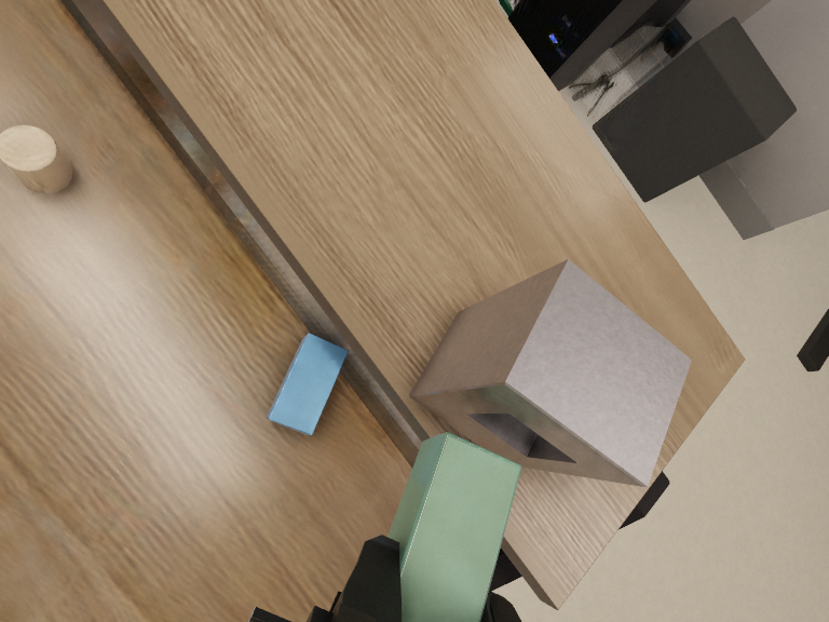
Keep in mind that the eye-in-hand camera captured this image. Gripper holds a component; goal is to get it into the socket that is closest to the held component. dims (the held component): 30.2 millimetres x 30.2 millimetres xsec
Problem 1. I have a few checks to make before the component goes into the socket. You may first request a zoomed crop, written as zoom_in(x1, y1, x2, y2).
zoom_in(260, 182, 700, 622)
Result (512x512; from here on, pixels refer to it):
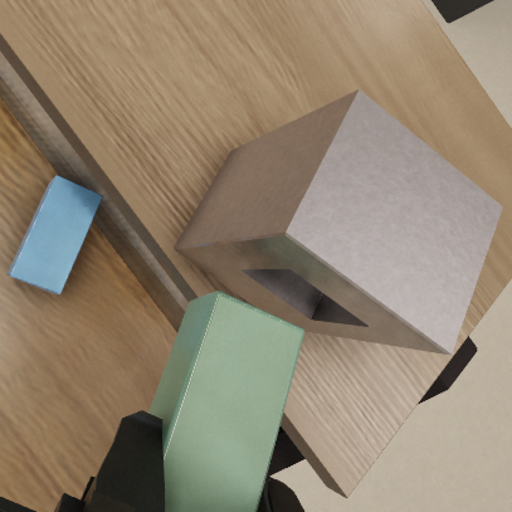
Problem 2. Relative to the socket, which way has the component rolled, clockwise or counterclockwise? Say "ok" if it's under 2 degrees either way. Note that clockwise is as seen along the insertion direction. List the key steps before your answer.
Across its leading end, its midline runs from x=202, y=294 to x=285, y=332
Matched to the socket, that would run from x=205, y=293 to x=282, y=332
So it's rolled about 8° counterclockwise
Answer: counterclockwise
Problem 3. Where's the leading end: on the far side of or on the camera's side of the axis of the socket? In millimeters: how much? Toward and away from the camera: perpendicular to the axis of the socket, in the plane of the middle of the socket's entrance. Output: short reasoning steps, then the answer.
Leading end at x=244, y=313, socket at x=301, y=296
Gap along the axis ≈ 14.3 mm
Pushed straight in, it lands at x=264, y=274
Its miss has a component of 1.9 px towards the camera
Scale that way ≈ 0.79 px/mm
Offset = 1.9 / 0.79 = 2.4 mm
Answer: camera's side, 2.4 mm
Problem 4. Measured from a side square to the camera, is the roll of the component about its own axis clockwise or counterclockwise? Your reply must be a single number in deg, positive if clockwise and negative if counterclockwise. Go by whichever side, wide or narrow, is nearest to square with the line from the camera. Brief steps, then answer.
Across its leading end, its midline runs from x=202, y=294 to x=285, y=332
Square to the camera, that would run from x=200, y=297 to x=290, y=330
So it's rolled about 18° clockwise
Answer: 18
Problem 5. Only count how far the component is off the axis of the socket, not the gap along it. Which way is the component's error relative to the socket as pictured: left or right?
Left
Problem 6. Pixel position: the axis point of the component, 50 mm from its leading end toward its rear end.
x=190, y=482
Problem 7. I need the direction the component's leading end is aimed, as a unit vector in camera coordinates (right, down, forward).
[0.35, -0.83, 0.43]
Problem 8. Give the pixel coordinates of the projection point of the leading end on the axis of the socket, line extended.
x=282, y=336
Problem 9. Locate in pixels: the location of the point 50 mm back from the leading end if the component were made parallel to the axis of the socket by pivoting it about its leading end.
x=164, y=468
